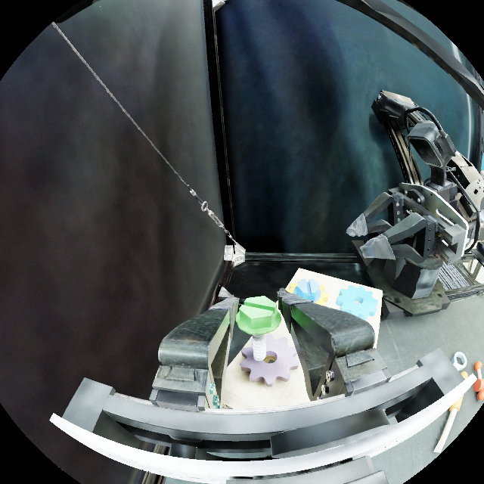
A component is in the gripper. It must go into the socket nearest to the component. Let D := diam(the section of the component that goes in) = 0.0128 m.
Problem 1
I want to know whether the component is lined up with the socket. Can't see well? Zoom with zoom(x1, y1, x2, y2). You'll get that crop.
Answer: zoom(220, 290, 320, 390)
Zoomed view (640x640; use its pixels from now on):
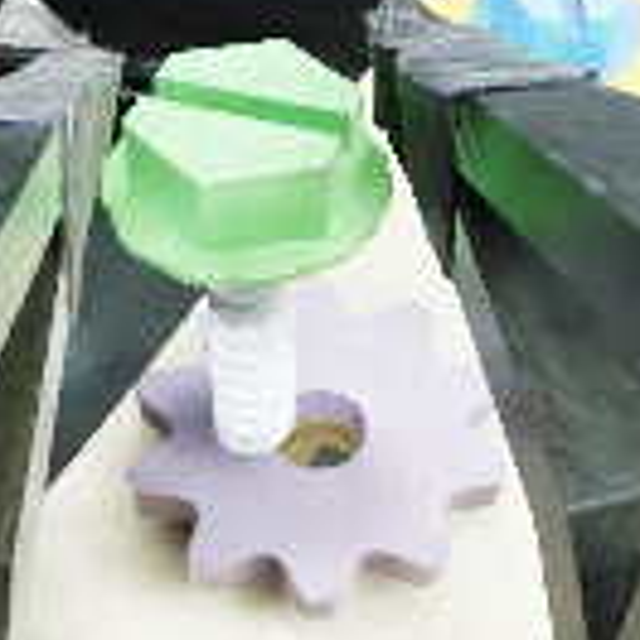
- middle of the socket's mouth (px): (318,428)
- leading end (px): (253,426)
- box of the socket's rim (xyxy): [271, 389, 366, 468]
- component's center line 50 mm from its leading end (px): (246,171)
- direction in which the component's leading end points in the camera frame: [0.07, 0.94, 0.34]
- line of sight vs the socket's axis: 28 deg
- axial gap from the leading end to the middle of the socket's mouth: 1 mm
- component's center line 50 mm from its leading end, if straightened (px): (245,221)
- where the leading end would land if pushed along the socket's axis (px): (254,430)
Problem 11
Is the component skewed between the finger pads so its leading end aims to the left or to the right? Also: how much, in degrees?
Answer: right, 1 deg
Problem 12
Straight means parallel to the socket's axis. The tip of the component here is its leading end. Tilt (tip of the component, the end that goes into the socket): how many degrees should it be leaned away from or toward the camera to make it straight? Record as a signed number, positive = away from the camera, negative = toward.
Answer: 9°
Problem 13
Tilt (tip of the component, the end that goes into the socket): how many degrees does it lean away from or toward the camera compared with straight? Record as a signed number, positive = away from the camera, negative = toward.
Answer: -9°
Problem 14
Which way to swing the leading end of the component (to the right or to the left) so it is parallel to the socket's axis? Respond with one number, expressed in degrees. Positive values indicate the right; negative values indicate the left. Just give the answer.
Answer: 0
